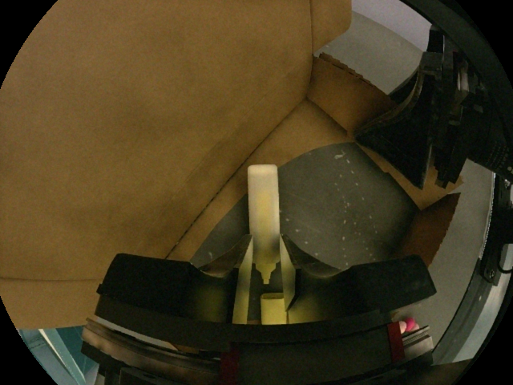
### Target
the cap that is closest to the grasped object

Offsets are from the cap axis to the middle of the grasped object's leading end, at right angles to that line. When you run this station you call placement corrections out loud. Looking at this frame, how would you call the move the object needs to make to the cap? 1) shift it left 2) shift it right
2
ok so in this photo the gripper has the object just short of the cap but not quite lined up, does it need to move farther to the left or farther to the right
farther to the right
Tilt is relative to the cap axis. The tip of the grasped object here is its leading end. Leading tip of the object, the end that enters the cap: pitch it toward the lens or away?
Toward the lens
